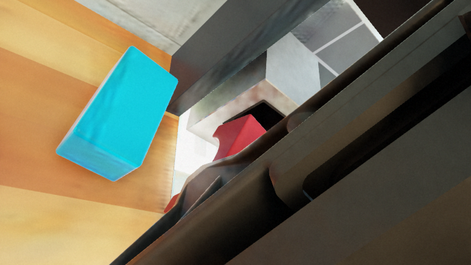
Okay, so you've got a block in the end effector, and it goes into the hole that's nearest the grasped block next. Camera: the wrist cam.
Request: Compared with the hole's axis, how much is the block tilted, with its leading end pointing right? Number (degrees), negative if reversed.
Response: +19
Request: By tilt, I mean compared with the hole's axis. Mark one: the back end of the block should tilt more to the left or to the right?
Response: right
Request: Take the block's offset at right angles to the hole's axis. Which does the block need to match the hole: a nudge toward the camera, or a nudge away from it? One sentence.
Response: It needs a nudge away from the camera.
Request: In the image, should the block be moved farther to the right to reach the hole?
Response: Yes
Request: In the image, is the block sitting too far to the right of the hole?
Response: No
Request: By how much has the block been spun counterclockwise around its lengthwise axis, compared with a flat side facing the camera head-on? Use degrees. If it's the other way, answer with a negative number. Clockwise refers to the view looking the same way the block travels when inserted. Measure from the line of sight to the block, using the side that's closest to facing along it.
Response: -30
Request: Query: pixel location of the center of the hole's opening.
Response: [262, 126]
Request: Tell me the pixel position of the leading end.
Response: [250, 137]
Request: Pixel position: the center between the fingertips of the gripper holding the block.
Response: [217, 190]
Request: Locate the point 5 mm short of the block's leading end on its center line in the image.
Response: [246, 143]
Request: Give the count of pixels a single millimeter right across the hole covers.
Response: 1.7
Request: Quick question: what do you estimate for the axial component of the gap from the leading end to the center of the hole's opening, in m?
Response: 0.010
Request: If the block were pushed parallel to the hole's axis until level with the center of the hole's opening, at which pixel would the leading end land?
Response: [251, 123]
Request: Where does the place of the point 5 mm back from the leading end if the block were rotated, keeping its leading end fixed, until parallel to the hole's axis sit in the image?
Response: [249, 144]
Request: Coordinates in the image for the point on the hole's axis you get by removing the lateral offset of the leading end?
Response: [261, 139]
